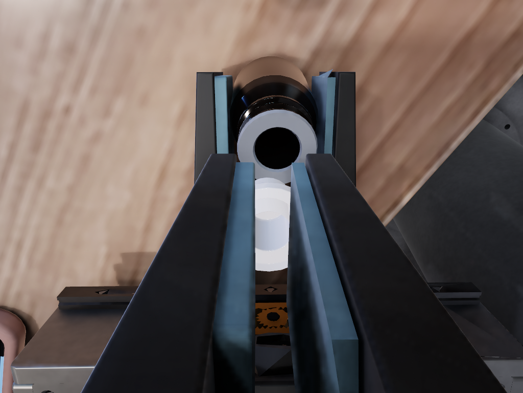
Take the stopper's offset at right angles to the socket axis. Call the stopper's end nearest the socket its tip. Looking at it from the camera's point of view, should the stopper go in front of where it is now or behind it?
front

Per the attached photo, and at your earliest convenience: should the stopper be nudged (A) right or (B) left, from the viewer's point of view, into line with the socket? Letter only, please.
A

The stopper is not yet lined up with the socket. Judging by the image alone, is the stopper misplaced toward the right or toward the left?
Toward the left

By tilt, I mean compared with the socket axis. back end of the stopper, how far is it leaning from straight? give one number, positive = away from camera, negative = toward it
-4°

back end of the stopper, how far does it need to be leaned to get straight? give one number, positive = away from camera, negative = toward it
+4°

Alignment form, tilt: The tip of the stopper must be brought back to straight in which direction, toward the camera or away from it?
The tip must be brought back 4° toward the camera.
